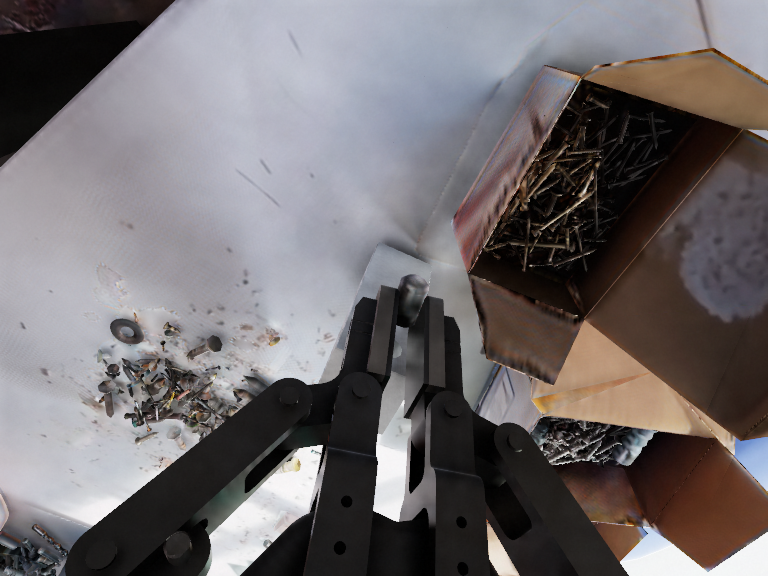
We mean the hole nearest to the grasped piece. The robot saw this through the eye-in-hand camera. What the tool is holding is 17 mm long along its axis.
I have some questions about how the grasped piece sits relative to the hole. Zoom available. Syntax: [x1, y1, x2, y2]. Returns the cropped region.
[320, 290, 460, 430]
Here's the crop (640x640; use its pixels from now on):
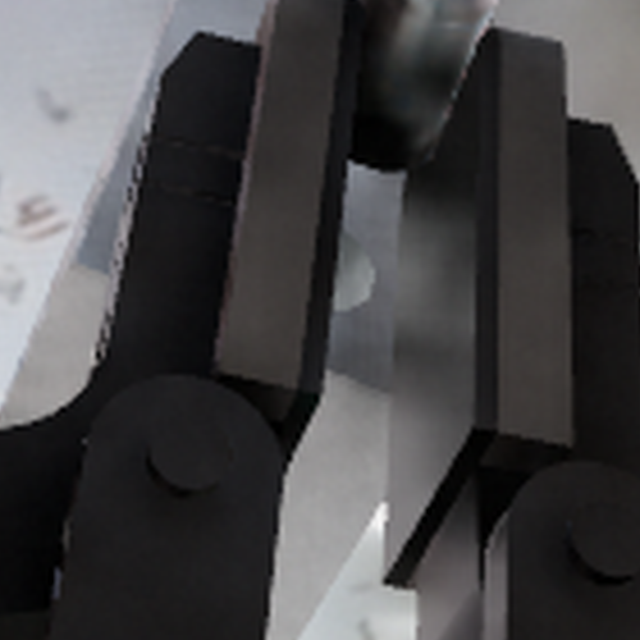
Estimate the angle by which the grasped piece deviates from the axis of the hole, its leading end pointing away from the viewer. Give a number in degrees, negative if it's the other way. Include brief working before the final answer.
If it were straight, the grasped piece would be seen about 56° from end-on
It's seen about 50° from end-on
Its tail end leans 56 - 50 = 6° toward the viewer, so its leading end points away from the viewer
Answer: 6
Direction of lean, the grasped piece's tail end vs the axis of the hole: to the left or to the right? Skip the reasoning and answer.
left
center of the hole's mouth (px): (305, 256)
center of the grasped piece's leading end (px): (377, 126)
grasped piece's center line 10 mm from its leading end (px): (412, 31)
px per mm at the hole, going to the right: 12.0
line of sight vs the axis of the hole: 52 degrees
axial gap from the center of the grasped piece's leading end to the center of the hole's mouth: 16.8 mm
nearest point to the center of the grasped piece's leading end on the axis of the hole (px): (384, 108)
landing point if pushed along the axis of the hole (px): (297, 275)
